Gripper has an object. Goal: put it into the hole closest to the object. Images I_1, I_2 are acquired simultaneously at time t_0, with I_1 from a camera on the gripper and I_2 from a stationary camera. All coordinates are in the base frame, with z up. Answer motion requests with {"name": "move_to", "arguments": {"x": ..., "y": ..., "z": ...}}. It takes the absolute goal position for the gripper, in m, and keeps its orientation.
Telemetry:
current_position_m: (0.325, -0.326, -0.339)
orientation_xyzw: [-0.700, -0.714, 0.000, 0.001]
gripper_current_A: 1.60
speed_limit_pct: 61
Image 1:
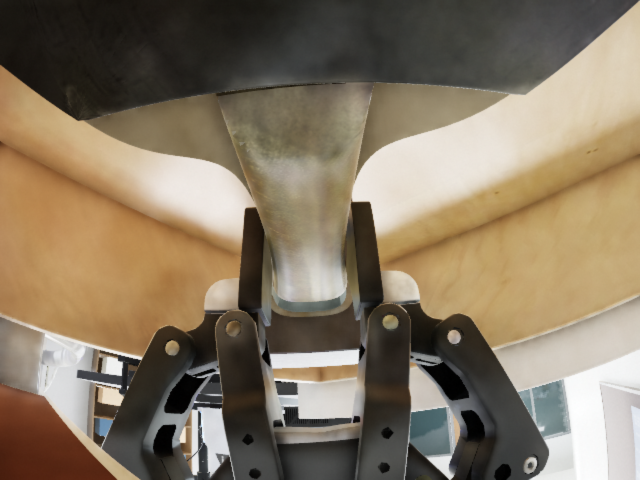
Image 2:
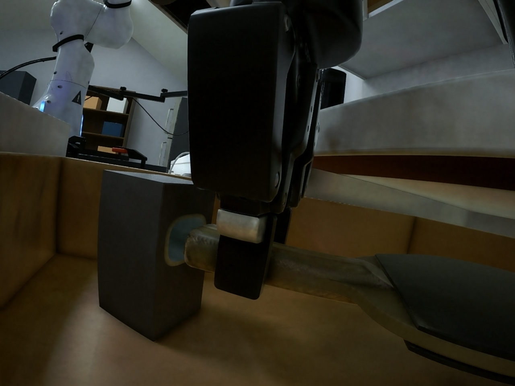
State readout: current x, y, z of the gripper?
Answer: (0.325, -0.326, -0.339)

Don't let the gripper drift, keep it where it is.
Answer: {"name": "move_to", "arguments": {"x": 0.325, "y": -0.326, "z": -0.339}}
